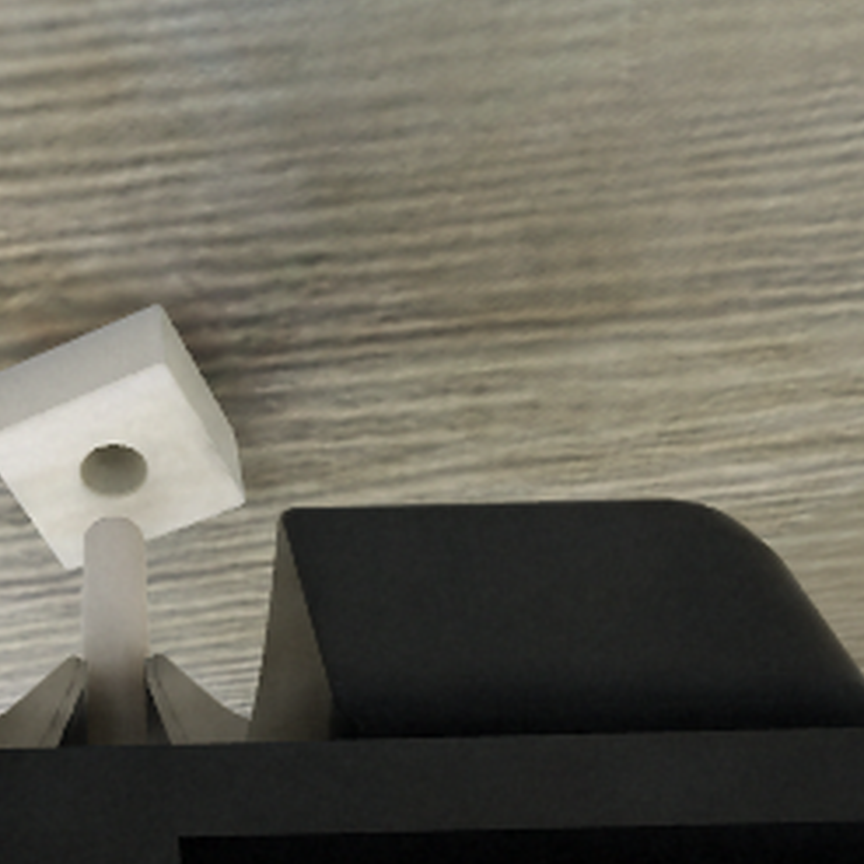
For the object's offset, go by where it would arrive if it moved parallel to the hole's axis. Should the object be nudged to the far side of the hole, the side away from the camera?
No
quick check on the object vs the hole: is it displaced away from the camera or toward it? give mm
away from the camera, 8 mm
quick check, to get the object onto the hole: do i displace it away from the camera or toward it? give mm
toward the camera, 8 mm
